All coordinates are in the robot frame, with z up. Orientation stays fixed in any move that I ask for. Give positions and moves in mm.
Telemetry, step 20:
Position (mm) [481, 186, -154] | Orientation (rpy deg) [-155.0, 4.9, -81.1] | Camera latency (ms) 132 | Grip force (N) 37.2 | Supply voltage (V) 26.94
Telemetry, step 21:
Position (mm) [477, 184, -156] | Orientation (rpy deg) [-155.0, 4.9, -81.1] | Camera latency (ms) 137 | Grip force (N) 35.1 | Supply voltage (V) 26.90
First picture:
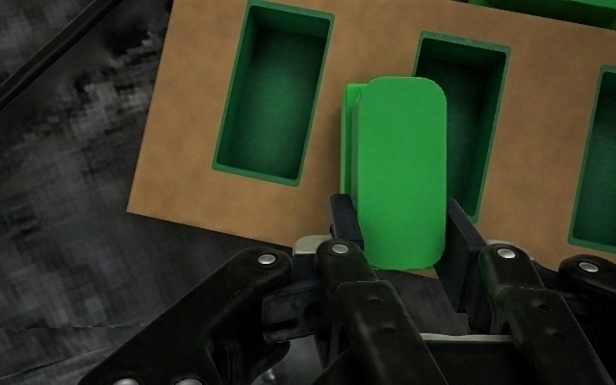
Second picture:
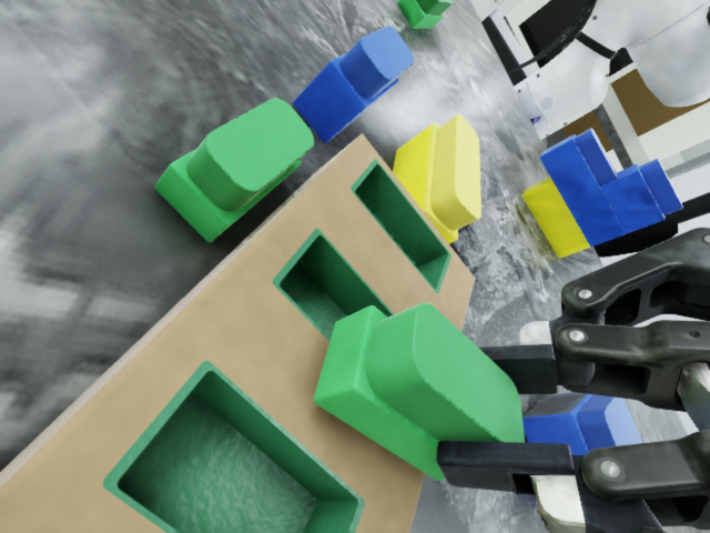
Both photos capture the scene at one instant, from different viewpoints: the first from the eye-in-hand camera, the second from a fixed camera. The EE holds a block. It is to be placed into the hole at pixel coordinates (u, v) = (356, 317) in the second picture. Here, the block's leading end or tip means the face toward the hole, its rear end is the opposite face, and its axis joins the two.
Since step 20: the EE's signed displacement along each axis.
[-4, -2, -2]
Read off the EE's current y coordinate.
184
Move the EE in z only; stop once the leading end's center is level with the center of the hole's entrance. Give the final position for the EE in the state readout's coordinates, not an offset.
[477, 184, -160]
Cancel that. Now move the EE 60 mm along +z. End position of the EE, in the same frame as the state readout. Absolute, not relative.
[477, 184, -96]
